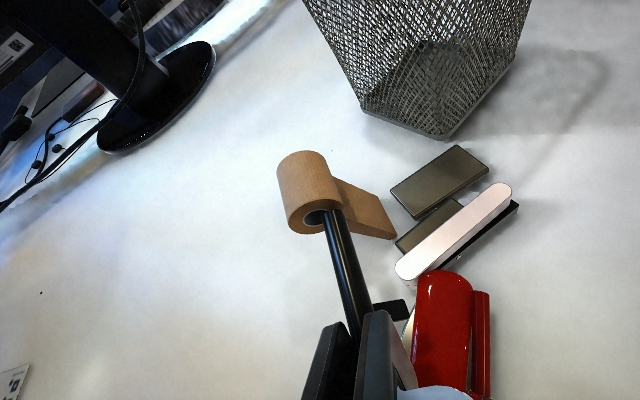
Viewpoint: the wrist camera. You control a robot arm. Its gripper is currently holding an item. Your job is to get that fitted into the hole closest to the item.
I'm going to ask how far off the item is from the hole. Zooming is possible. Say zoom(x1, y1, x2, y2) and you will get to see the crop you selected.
zoom(250, 150, 400, 300)
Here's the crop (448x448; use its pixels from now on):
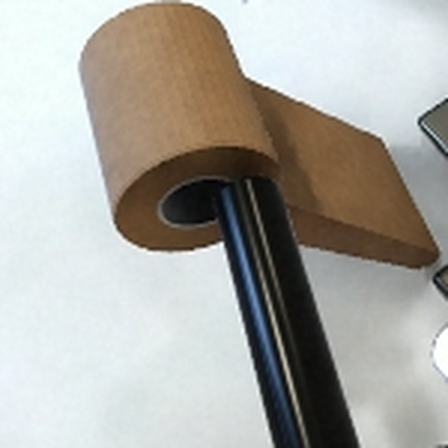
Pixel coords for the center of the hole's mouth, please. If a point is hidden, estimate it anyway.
(200, 203)
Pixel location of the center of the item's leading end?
(246, 192)
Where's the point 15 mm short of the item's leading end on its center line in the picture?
(275, 299)
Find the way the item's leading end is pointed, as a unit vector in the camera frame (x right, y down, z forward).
[-0.21, -0.81, 0.55]
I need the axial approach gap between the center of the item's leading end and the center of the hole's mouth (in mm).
3.0
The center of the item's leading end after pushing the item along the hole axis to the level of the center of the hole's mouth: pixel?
(239, 174)
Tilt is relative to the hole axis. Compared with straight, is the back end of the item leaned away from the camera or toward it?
Away from the camera
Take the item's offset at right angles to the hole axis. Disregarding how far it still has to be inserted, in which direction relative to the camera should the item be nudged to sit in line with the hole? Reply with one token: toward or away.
away
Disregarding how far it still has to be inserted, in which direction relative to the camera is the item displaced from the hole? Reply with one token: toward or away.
toward
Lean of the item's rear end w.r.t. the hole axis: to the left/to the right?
left
